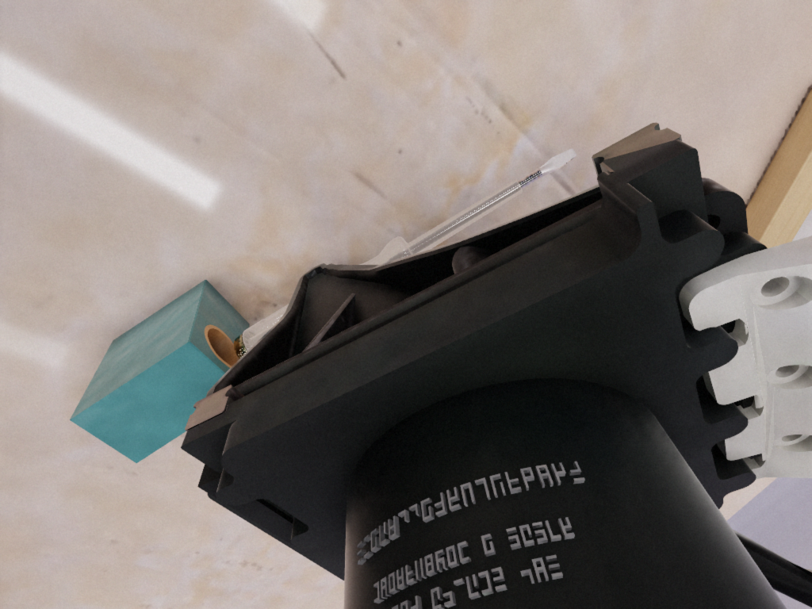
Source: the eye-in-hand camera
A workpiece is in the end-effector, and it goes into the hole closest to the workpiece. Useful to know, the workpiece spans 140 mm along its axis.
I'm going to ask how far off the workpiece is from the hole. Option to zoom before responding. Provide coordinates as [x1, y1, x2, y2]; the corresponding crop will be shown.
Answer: [180, 300, 290, 410]
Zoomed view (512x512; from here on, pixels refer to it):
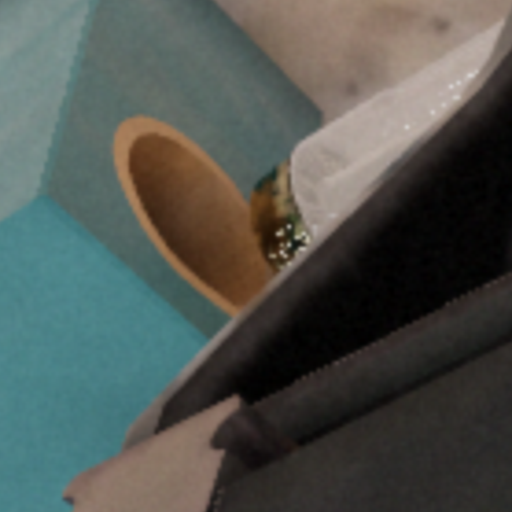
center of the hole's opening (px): [201, 220]
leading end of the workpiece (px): [291, 251]
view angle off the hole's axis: 67°
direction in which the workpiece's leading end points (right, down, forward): [-0.85, 0.50, 0.13]
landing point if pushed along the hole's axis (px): [267, 267]

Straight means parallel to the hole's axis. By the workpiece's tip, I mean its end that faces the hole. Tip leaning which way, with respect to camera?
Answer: Away from the camera.

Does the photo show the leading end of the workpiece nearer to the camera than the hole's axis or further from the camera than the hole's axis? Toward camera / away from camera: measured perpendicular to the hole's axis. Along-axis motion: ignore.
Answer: further

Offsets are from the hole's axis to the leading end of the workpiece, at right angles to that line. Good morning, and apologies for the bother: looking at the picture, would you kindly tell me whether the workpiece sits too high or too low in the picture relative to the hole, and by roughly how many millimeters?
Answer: Too low, by 6 mm

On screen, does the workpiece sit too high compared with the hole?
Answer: No
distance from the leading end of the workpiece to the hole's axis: 8 mm
